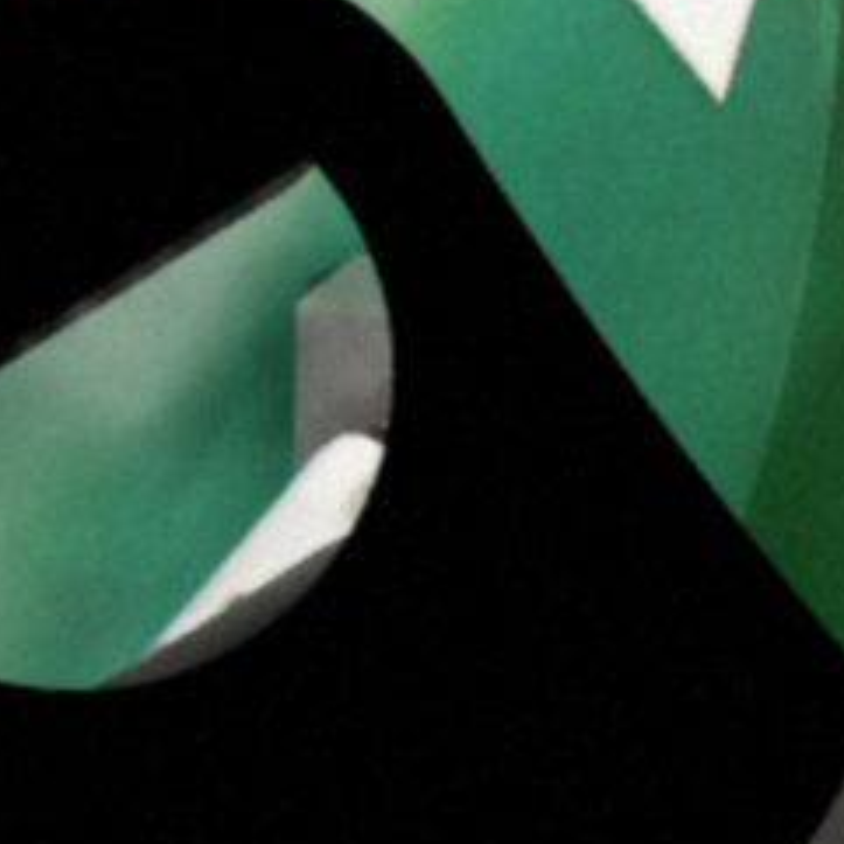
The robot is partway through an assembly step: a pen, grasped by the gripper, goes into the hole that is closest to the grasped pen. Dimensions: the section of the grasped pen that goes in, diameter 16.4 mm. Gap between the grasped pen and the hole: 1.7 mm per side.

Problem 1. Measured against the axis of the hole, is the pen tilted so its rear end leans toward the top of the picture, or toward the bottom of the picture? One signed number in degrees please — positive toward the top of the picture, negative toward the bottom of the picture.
0

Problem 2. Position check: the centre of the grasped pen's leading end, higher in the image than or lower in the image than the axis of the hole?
Lower

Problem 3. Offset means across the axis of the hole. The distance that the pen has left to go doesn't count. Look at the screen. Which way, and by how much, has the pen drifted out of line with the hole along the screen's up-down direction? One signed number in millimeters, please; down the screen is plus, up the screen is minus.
+3 mm

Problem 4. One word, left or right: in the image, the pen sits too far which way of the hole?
left

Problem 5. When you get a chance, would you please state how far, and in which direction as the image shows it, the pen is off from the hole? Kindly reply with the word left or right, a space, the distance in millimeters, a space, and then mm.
left 3 mm

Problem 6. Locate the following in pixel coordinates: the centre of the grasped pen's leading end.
(387, 428)

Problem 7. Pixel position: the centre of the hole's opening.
(407, 417)

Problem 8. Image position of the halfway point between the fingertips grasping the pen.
(99, 782)

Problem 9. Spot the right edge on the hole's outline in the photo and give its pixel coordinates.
(453, 428)

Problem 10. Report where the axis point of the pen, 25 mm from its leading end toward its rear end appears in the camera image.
(347, 485)

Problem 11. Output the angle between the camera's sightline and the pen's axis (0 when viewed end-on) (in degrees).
30

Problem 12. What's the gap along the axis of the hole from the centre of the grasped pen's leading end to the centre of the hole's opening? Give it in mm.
1 mm

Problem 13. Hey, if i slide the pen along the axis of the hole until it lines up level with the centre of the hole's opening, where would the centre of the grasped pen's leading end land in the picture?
(389, 426)

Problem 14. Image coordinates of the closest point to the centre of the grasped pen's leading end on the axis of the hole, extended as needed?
(405, 419)

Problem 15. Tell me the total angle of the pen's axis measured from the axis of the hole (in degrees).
0
